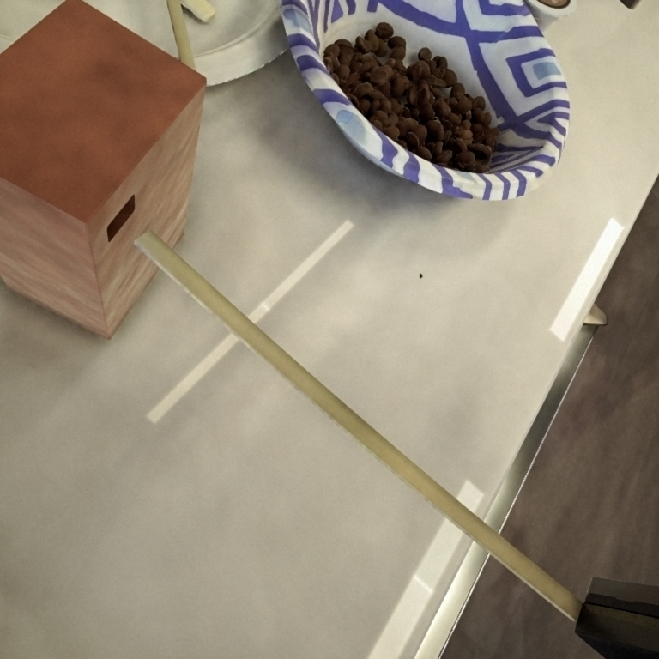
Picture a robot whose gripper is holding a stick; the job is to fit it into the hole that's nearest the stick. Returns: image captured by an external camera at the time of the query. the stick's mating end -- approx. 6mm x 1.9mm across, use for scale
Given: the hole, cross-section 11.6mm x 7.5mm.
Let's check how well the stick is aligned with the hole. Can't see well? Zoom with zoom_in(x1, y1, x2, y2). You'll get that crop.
zoom_in(50, 140, 250, 340)
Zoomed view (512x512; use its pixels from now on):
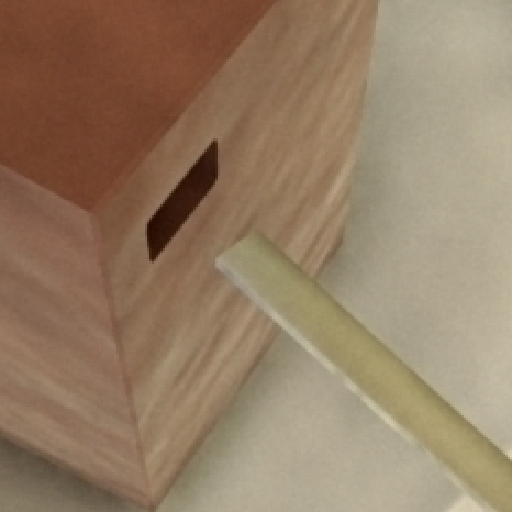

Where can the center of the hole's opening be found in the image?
[183, 201]

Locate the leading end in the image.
[235, 247]

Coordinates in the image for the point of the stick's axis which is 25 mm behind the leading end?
[438, 415]

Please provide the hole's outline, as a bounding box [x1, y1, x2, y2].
[145, 135, 218, 265]

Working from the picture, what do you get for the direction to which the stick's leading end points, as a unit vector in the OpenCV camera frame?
[-0.76, -0.64, -0.06]

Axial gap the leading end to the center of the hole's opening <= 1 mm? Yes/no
no

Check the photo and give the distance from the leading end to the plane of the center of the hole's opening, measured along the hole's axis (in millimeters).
5.6 mm

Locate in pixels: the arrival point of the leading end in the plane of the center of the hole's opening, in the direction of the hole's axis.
[181, 217]

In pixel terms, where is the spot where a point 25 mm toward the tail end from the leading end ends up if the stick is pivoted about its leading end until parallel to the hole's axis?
[468, 375]

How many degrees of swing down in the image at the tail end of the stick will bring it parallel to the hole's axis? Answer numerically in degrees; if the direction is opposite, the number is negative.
-11

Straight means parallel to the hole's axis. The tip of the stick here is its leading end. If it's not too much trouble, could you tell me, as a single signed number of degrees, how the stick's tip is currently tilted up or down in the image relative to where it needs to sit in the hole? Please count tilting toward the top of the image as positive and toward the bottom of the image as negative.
+11°

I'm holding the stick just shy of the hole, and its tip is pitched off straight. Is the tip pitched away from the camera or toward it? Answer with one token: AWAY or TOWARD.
AWAY

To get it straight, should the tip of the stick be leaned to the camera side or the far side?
Lean it 6° to the camera side.

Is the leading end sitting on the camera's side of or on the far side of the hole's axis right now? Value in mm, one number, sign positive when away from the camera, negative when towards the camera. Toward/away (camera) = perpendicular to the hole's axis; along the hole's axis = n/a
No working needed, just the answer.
1.7
